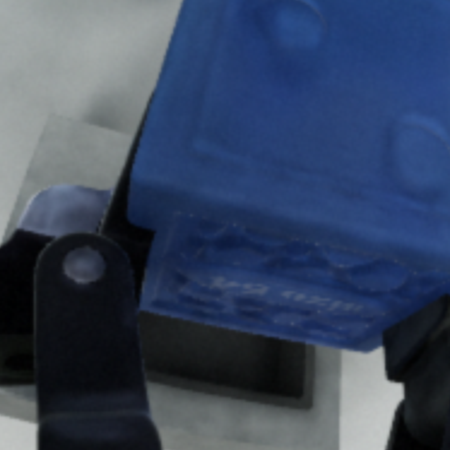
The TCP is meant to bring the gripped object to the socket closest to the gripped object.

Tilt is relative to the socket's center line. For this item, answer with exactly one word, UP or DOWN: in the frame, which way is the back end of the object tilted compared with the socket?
DOWN
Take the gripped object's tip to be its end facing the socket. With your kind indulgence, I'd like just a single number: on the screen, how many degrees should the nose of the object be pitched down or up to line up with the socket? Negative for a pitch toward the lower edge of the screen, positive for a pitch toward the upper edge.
-6°
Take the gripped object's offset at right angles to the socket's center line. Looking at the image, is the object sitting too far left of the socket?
Yes
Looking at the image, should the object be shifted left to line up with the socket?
No
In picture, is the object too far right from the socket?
No
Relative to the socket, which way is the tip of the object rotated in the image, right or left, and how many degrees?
Right, 5 degrees
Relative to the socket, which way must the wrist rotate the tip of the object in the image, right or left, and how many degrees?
Left, 5 degrees
